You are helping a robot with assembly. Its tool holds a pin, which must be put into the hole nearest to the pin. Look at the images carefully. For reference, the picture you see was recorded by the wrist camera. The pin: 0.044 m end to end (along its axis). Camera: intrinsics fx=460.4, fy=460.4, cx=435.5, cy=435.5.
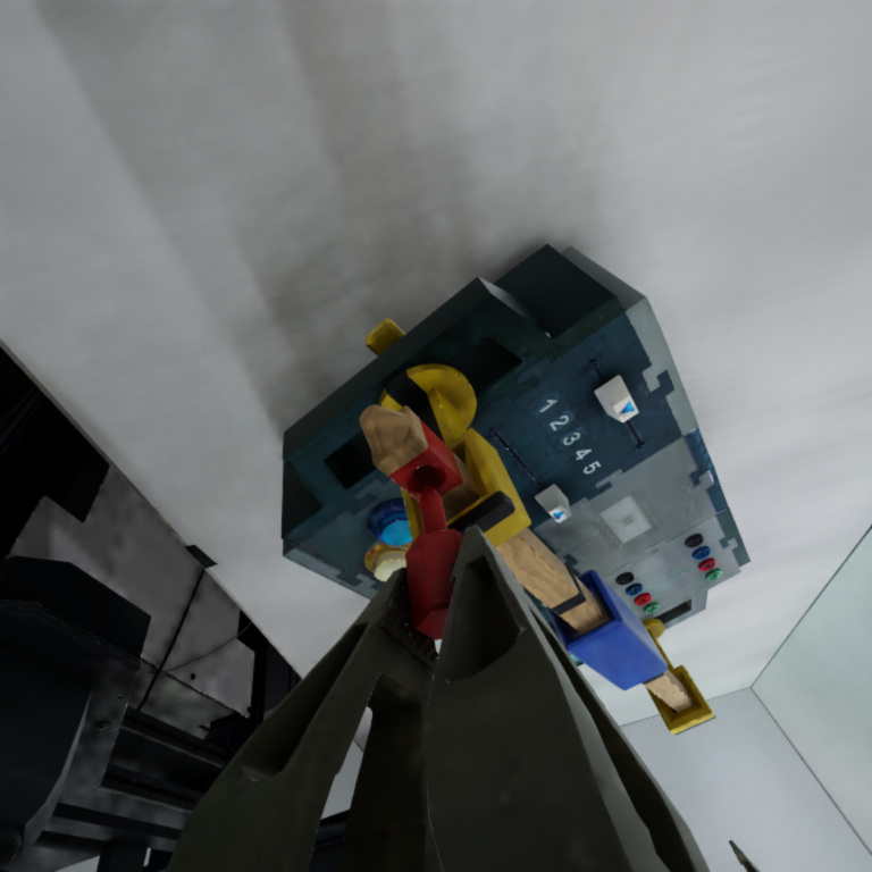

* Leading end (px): [428, 489]
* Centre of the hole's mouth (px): [426, 479]
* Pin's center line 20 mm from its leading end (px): [437, 541]
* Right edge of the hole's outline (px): [444, 474]
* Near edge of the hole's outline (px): [422, 466]
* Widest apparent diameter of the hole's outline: 36 px
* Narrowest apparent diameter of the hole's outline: 25 px
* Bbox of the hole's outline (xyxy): [408, 465, 444, 492]
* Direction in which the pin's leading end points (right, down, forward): [-0.14, -0.65, 0.74]
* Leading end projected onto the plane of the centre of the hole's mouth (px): [427, 484]

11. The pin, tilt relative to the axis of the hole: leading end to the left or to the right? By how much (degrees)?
5° right

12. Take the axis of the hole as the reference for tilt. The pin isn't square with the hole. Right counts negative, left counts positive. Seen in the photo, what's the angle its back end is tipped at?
5°
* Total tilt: 5°
